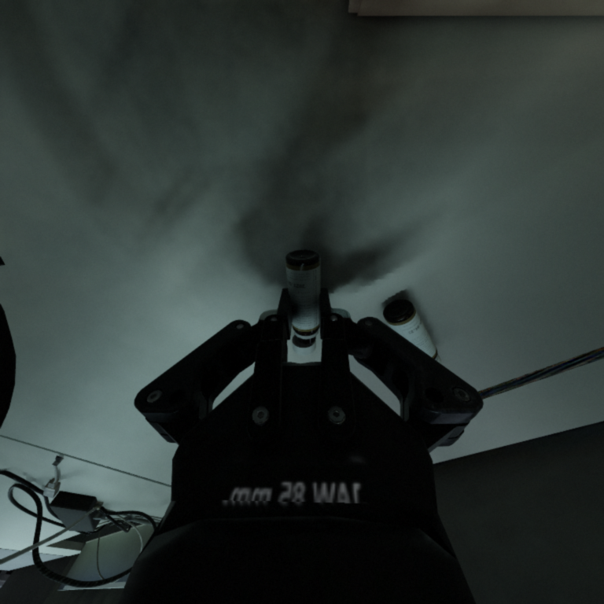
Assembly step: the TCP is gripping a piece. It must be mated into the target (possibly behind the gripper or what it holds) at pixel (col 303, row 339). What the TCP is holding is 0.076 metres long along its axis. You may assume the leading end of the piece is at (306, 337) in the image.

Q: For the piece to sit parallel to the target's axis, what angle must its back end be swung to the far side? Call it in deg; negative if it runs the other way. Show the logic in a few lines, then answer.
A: If it were straight, the piece would be seen about 47° from end-on
It's seen about 46° from end-on
Its back end leans 47 - 46 = 1° to the near side, so its leading end points to the far side
Final answer: 1
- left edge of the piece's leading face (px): (297, 338)
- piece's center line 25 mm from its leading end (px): (305, 315)
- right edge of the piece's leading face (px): (315, 337)
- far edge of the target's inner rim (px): (303, 332)
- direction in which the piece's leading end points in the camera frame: [0.05, 0.83, 0.55]
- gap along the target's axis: 3.4 mm
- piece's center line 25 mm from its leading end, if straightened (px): (305, 314)
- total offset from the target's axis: 3.3 mm
